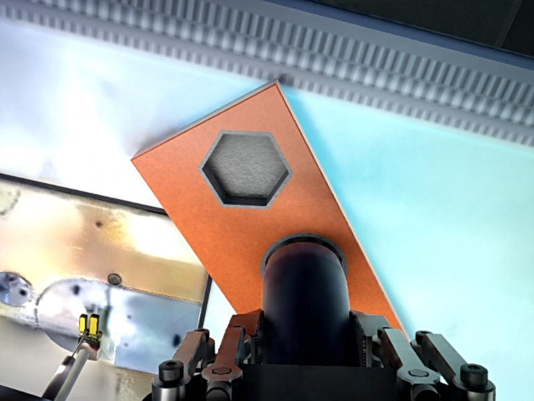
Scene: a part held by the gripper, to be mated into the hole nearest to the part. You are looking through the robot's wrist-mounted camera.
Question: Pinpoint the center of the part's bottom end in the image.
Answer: (303, 269)

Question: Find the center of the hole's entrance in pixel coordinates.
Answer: (303, 270)

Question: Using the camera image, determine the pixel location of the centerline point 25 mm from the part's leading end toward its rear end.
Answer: (305, 303)

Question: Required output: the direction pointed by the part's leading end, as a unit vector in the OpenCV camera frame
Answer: [0.03, -0.57, 0.82]

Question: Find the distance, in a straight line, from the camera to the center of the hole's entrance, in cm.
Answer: 25.4 cm

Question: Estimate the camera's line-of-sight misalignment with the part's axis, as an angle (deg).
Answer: 43.2

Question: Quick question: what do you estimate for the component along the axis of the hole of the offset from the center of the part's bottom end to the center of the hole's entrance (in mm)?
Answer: 2.6

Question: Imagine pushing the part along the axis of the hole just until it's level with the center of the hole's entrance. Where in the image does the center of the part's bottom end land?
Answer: (303, 266)

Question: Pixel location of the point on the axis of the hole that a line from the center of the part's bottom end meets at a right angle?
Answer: (304, 273)

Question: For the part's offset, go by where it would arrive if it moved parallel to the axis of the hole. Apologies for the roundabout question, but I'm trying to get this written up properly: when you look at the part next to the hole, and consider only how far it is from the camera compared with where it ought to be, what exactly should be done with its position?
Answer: Move it farther from the camera

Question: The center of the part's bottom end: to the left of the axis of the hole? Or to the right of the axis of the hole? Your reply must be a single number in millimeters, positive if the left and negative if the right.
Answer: 0.2

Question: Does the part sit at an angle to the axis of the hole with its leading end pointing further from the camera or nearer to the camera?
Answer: nearer

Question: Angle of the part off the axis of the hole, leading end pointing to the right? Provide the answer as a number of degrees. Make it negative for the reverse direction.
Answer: 0.0
